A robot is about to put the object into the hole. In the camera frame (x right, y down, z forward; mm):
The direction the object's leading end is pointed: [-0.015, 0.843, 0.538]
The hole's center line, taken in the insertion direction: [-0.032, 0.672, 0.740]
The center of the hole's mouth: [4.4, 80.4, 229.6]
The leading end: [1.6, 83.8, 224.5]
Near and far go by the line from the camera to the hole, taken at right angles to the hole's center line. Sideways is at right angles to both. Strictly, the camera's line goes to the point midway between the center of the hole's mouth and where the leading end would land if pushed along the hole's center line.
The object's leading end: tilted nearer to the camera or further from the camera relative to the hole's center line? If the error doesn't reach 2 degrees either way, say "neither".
nearer

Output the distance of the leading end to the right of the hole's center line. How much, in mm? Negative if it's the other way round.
-2

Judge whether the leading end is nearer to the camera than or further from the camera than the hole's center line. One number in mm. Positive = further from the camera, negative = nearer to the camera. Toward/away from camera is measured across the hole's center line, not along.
-6

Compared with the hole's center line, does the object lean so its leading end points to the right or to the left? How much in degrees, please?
right, 2.6 degrees
